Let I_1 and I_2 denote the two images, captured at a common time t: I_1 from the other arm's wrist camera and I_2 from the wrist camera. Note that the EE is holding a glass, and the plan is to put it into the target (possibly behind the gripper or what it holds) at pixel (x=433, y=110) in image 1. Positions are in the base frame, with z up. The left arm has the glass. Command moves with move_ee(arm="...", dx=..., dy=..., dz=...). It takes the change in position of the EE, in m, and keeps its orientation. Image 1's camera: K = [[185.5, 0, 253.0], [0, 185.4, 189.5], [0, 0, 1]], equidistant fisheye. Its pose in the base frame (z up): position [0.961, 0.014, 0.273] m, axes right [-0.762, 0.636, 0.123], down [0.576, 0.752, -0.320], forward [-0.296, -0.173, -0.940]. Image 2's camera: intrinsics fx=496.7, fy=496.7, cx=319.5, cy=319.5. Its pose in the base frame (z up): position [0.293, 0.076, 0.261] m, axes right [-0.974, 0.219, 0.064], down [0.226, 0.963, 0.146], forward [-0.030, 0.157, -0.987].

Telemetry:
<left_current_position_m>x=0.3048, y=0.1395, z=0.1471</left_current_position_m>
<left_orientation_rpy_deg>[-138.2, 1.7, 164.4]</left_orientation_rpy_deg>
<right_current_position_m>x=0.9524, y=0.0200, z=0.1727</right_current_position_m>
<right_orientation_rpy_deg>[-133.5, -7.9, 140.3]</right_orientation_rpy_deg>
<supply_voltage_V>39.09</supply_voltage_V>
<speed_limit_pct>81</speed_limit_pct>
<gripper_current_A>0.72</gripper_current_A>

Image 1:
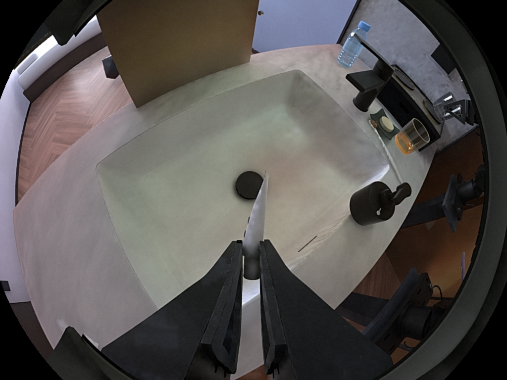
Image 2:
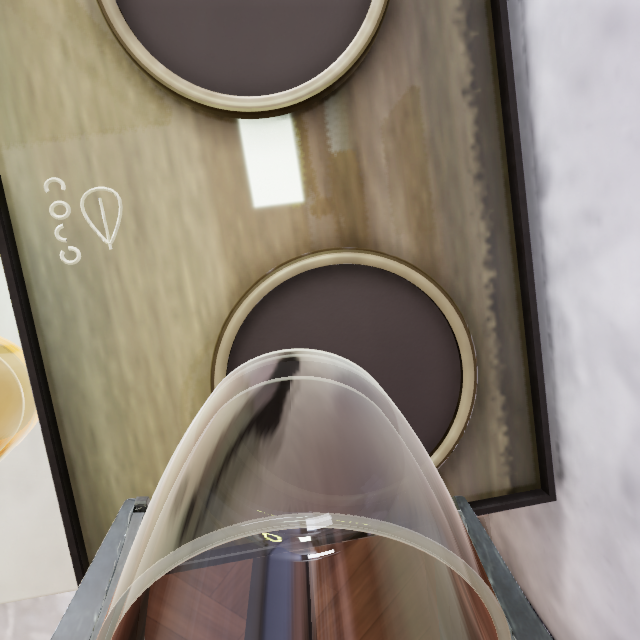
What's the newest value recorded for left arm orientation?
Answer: [-138.2, 1.7, 164.4]
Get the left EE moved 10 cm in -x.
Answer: move_ee(arm="left", dx=-0.1000, dy=0.0000, dz=0.0000)
